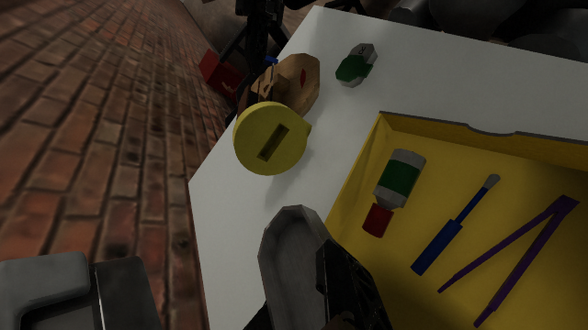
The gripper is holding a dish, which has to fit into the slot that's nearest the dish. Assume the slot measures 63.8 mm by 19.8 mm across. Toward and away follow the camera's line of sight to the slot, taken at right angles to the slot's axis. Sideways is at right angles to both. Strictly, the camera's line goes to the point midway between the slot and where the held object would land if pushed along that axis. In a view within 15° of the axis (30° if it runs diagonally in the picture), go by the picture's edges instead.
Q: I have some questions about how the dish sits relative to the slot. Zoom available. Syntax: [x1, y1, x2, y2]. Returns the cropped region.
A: [70, 30, 370, 330]
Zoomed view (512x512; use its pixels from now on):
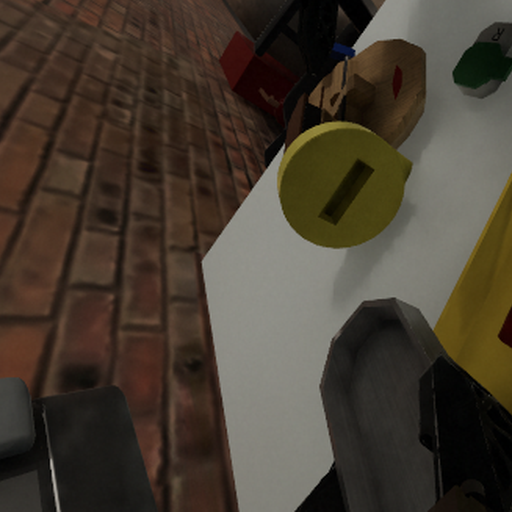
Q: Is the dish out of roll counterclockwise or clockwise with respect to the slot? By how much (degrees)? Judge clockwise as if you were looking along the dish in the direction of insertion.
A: 2° clockwise
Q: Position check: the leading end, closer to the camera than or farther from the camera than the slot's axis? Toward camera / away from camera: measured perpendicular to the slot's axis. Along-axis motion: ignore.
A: Farther
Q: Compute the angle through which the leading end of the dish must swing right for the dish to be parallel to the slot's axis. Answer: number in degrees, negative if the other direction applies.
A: -1
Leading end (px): (359, 325)
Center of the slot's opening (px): (346, 193)
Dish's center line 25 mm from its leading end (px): (373, 360)
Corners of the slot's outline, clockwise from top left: (357, 158), (374, 169), (335, 225), (317, 216)
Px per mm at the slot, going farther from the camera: 1.0
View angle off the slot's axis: 26°
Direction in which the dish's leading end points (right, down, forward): [-0.32, -0.46, 0.83]
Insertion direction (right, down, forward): [-0.34, -0.45, 0.82]
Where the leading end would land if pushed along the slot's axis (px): (313, 213)
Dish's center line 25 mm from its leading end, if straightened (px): (374, 360)
